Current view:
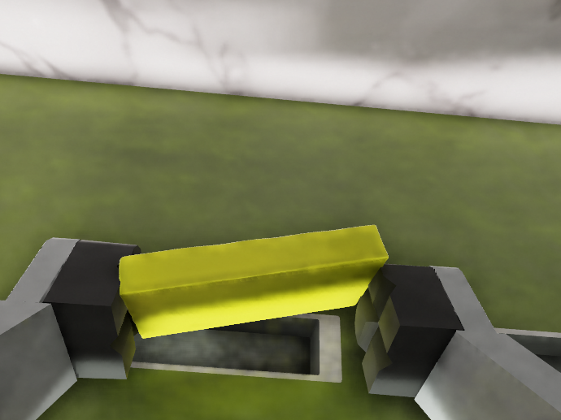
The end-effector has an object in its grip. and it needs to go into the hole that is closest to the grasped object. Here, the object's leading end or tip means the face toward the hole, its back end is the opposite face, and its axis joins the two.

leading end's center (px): (250, 306)
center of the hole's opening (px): (207, 338)
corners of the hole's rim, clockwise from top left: (100, 302), (319, 319), (320, 375), (85, 358)
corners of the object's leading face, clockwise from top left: (139, 306), (346, 276), (356, 305), (141, 339)
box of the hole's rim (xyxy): [85, 302, 320, 375]
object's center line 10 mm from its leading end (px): (253, 283)
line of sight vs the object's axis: 24°
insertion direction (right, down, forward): [-0.06, 0.47, 0.88]
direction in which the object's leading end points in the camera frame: [-0.07, 0.46, 0.88]
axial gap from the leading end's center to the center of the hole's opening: 10.1 mm
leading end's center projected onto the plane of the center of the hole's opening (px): (248, 325)
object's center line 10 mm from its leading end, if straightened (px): (252, 282)
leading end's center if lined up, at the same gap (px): (205, 319)

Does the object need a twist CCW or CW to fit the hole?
It needs a 14° twist CW.

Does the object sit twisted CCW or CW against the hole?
It sits twisted 14° CCW.

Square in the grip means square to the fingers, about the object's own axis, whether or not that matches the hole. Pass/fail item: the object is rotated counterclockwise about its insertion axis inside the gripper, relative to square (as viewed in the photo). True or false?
True

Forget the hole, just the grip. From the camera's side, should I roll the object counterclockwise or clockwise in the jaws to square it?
clockwise

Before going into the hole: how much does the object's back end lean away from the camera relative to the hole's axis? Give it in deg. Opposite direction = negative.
-1

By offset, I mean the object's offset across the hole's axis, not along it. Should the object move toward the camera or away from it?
toward

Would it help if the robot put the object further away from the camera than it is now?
No
